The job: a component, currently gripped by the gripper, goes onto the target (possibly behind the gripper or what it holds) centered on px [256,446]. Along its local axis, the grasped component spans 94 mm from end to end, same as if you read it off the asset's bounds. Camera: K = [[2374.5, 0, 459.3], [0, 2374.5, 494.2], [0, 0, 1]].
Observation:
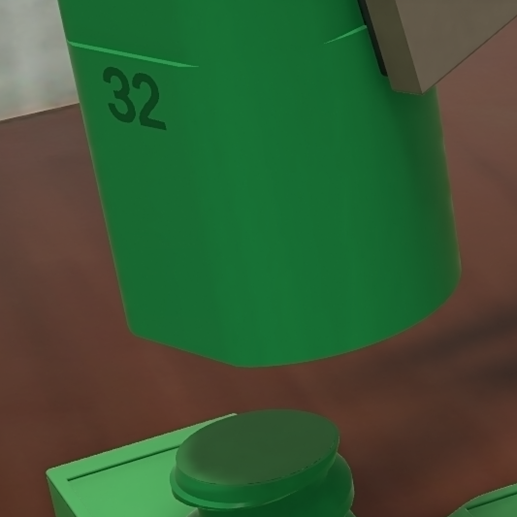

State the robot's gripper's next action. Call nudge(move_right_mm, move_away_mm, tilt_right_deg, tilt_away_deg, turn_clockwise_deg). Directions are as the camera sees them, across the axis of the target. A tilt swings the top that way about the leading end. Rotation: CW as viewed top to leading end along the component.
nudge(-8.1, 4.5, 0, 2, 0)

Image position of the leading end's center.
(293,288)

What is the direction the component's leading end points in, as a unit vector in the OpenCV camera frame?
[0.12, 0.86, 0.50]

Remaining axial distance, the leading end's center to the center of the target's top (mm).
22.9 mm

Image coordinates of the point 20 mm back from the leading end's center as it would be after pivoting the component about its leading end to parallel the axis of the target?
(268,136)

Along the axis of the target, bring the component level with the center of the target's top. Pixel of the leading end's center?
(321,451)

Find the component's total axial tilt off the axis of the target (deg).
2
